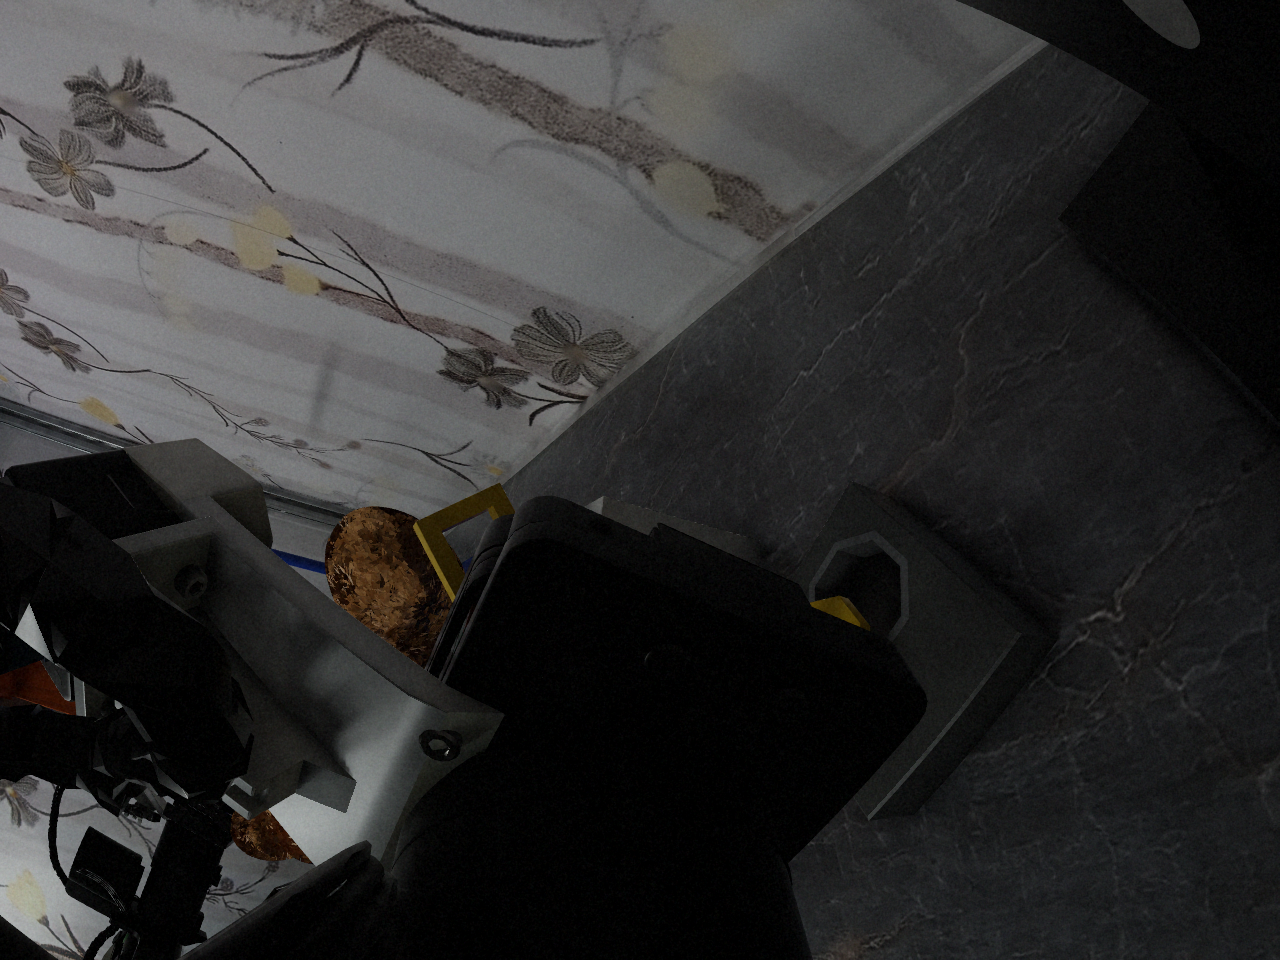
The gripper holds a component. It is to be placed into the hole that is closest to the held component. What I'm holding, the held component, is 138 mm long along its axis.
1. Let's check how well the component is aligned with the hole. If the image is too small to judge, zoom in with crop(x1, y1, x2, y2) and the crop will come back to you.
crop(670, 490, 1030, 850)
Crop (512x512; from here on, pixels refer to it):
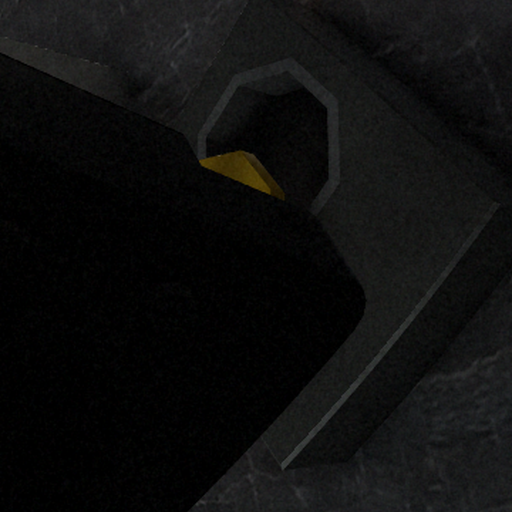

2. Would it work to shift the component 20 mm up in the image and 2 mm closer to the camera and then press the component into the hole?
No. Tilt the component's rear end 5° down in the image and 4° closer to the camera, pivoting on its leading end. Then make that move, and push it straight in.
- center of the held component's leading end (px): (224, 237)
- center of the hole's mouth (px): (263, 157)
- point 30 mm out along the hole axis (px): (173, 136)
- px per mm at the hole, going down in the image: 4.2
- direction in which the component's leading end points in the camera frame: [0.86, 0.35, 0.36]
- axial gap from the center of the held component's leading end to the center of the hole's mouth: 6 mm
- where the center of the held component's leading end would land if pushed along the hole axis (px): (241, 239)
